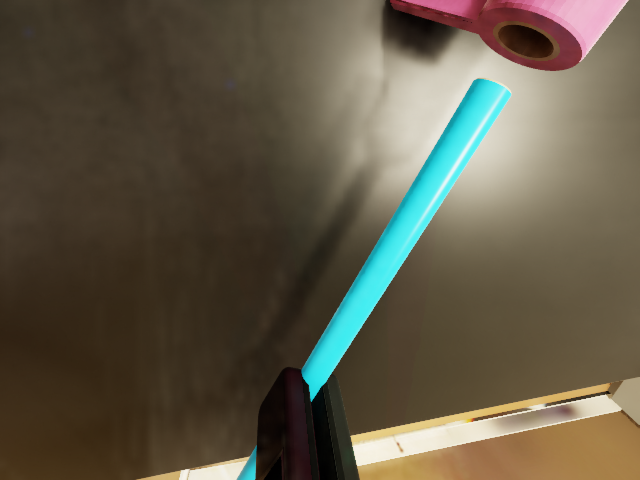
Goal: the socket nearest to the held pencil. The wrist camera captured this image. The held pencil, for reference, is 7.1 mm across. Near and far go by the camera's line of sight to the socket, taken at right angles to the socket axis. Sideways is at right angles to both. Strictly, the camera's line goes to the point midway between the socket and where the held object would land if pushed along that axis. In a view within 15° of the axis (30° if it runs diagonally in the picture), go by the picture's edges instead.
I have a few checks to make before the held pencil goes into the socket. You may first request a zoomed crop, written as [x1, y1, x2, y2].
[350, 0, 640, 290]
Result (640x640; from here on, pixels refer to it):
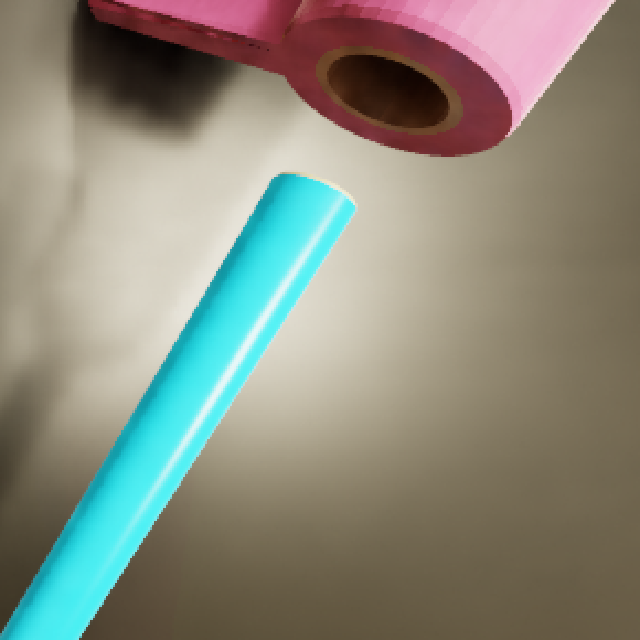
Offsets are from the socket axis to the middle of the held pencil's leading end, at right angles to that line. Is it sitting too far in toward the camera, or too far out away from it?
Too far in toward the camera
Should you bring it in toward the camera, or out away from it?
Out away from it
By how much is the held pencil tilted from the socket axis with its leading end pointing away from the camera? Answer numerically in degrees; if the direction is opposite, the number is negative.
2
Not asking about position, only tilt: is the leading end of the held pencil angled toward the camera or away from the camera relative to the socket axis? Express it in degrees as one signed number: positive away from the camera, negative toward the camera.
2
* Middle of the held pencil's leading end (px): (315, 191)
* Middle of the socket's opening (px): (385, 93)
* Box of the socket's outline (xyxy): [326, 54, 449, 128]
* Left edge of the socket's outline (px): (327, 67)
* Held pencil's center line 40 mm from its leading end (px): (73, 581)
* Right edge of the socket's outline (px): (445, 119)
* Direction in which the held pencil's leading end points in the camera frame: [0.43, -0.84, -0.32]
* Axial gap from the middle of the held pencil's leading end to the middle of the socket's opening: 8.6 mm
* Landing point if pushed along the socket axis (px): (390, 81)
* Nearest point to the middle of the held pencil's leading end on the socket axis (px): (313, 198)
